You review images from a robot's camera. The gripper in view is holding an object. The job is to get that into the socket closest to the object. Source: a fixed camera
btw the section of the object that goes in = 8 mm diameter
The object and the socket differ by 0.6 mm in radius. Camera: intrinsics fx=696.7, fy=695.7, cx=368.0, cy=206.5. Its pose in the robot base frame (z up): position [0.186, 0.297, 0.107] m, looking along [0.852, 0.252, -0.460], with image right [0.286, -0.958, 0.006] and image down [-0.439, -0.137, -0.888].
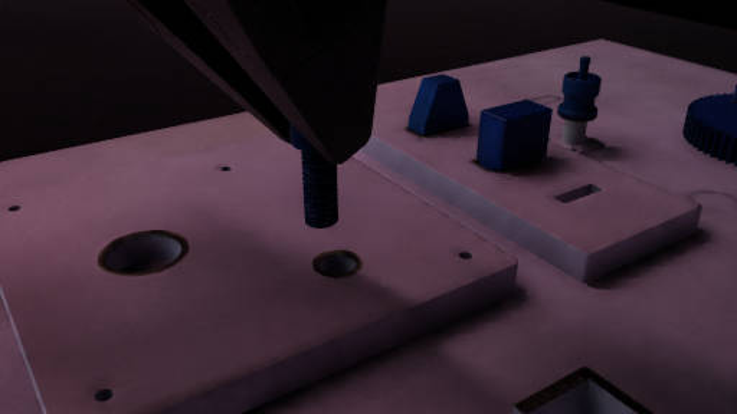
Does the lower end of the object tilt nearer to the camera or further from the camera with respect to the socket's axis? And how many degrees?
1 degree further
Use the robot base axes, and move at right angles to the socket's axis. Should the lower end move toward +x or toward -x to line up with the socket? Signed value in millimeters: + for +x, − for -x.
1.7
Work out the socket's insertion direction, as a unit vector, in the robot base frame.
[0.00, 0.00, -1.00]
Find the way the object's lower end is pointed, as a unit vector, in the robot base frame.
[0.01, 0.00, -1.00]
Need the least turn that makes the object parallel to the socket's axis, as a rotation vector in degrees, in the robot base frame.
[0, 1, 0]
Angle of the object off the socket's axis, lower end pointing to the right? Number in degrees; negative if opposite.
0
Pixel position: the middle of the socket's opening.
(337, 263)
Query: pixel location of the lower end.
(321, 220)
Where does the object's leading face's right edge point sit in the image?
(338, 219)
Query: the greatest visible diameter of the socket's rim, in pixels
38
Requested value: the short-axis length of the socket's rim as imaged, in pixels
20
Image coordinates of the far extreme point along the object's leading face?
(321, 212)
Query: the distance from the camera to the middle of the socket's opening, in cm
17.3 cm
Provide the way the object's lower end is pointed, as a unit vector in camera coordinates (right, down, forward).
[0.00, 0.88, 0.47]
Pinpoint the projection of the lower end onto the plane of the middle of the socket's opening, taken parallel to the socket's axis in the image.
(322, 264)
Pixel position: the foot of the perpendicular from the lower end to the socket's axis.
(336, 218)
